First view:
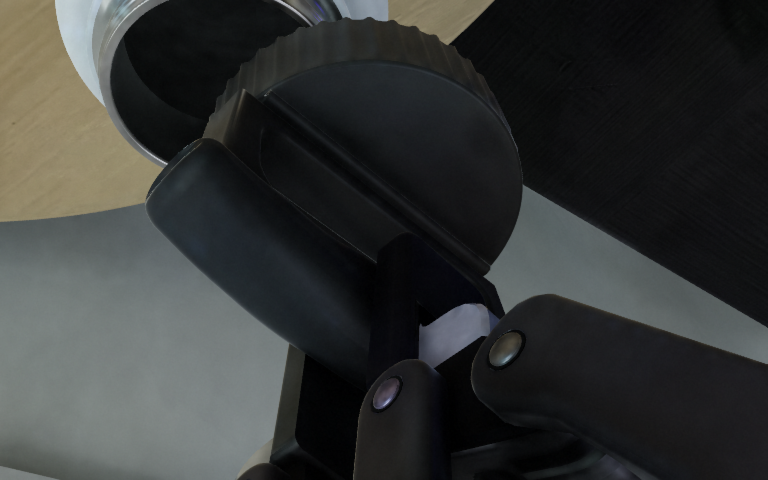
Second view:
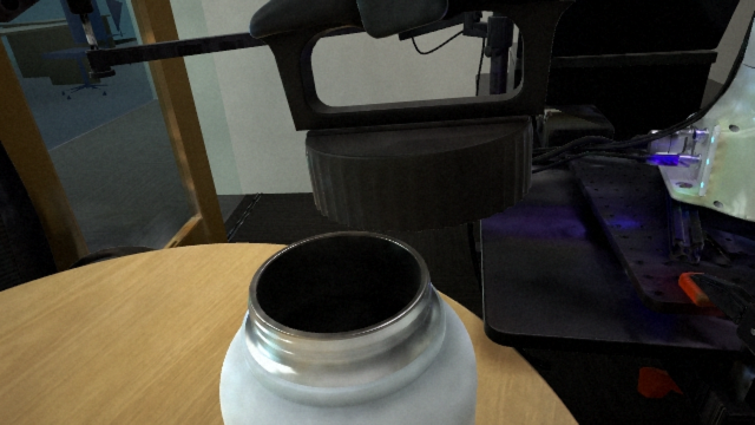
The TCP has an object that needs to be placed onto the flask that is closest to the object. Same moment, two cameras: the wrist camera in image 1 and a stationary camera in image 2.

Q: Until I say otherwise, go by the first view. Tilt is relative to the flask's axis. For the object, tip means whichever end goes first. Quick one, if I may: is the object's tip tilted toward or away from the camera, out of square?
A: Away
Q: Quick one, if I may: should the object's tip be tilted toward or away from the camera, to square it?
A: Toward
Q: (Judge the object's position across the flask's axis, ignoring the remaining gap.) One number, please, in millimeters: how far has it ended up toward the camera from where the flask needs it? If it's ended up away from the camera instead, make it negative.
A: -3 mm
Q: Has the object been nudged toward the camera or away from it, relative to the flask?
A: Away from it
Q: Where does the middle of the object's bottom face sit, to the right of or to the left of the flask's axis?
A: Right
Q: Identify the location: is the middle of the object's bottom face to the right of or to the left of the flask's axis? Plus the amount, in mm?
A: 30 mm right
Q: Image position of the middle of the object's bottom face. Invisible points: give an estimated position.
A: (356, 158)
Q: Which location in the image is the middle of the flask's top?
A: (224, 94)
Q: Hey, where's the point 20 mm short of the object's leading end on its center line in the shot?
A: (363, 208)
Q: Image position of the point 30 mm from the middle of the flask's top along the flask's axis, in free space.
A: (220, 170)
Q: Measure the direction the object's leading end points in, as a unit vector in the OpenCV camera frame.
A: [-0.10, -0.61, 0.78]
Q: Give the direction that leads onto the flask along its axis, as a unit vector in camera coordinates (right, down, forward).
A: [-0.12, -0.68, 0.72]
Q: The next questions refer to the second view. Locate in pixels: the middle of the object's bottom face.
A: (420, 185)
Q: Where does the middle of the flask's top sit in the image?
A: (340, 274)
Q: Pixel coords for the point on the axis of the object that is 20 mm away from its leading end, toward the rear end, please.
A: (414, 124)
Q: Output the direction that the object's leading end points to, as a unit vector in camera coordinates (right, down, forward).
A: [0.12, 0.91, 0.39]
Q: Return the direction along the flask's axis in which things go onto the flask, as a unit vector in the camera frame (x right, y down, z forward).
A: [0.06, 0.89, 0.46]
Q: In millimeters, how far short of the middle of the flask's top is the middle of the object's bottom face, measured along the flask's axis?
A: 24 mm
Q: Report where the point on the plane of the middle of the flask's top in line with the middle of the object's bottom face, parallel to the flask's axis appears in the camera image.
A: (421, 248)
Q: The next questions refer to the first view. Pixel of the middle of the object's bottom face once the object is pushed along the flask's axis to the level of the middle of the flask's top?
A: (347, 100)
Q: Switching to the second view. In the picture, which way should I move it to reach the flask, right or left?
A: left
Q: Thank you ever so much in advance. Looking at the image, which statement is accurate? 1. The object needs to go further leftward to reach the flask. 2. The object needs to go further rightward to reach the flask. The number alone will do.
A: 1
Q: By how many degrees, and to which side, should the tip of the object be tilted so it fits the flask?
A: 3.6° to the left
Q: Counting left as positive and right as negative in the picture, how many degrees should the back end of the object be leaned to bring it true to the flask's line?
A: -3.6°
